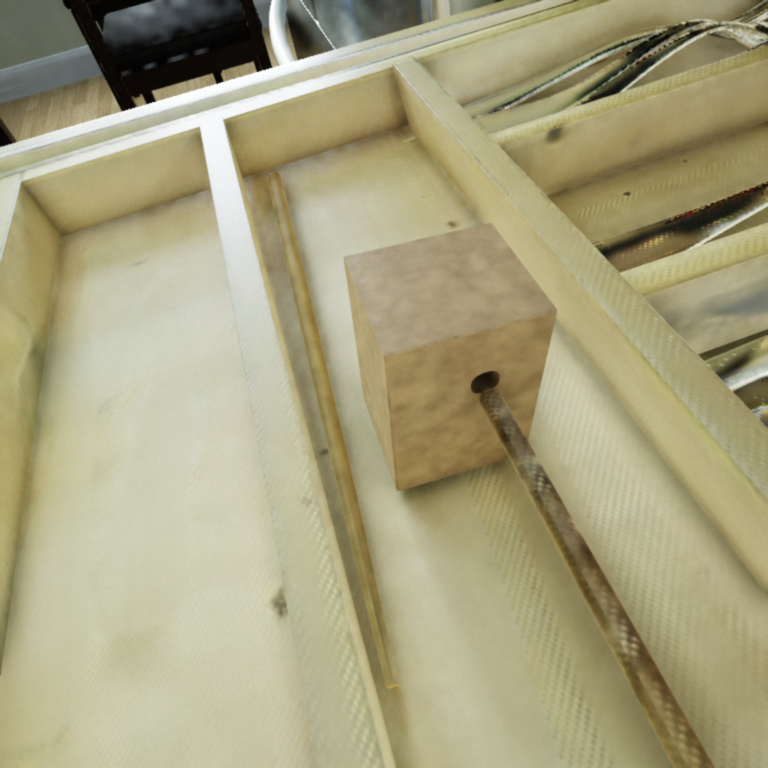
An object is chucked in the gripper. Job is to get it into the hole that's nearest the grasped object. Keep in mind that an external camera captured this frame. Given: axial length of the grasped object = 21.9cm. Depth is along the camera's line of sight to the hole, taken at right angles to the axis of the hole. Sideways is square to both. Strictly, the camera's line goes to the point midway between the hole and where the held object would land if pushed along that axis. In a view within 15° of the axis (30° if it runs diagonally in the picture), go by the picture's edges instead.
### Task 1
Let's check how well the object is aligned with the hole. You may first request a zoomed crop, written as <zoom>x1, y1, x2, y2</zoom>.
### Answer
<zoom>430, 370, 550, 490</zoom>
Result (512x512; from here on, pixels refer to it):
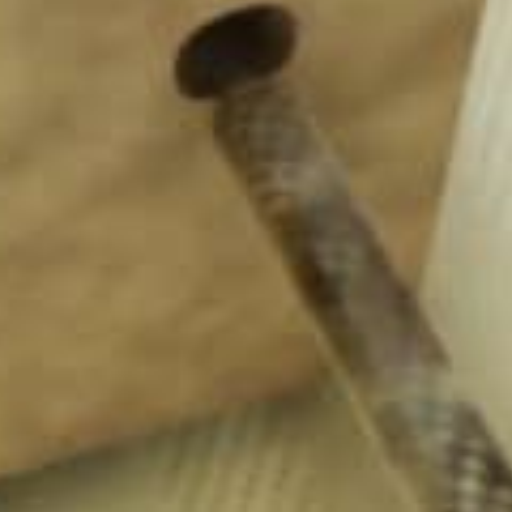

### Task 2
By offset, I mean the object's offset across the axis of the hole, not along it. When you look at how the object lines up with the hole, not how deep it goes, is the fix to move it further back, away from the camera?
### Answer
No
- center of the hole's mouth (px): (235, 52)
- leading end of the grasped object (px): (248, 103)
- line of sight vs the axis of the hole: 54.5 deg
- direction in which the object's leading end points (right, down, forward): [-0.28, -0.71, 0.65]
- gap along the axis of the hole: 1.5 mm
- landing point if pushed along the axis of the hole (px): (237, 84)
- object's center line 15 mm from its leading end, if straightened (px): (364, 314)
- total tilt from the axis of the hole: 0.7 deg
